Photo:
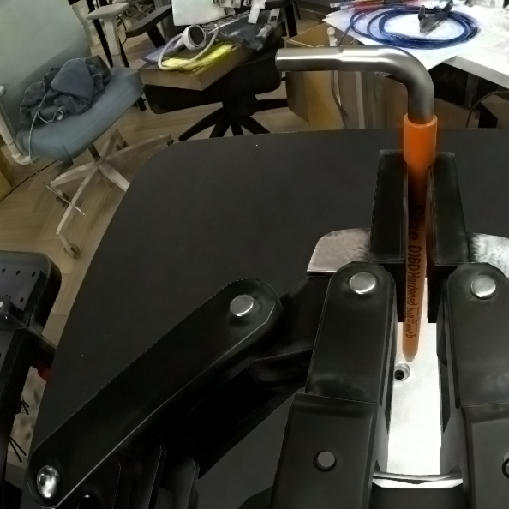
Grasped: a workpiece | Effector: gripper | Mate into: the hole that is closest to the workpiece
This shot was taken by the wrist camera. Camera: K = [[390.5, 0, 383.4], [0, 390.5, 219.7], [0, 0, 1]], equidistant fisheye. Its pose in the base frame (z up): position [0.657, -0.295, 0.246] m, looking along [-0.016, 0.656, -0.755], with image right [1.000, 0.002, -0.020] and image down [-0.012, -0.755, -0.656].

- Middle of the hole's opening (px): x=399, y=371
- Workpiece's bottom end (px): x=409, y=358
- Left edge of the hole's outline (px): x=389, y=370
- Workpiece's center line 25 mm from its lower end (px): x=410, y=338
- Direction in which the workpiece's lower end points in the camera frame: [0.04, 0.66, 0.75]
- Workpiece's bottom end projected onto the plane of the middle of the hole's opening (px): x=407, y=378
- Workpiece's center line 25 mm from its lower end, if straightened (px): x=411, y=339
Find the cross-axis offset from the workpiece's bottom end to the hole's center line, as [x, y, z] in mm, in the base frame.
[-4.6, 4.9, 0.0]
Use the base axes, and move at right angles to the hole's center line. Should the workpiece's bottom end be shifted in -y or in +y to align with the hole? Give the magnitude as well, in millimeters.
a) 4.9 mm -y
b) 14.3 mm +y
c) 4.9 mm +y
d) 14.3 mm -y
c
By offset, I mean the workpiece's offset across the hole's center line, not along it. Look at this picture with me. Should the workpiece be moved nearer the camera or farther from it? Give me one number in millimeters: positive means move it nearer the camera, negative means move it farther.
-4.5 mm
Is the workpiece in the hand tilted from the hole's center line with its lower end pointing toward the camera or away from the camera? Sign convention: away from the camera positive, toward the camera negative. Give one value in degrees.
-1
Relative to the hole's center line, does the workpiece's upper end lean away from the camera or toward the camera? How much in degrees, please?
Away, 1 degree
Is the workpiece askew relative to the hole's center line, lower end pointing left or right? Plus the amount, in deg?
Right, 1 degree
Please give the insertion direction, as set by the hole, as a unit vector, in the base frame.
[0.00, 0.00, -1.00]
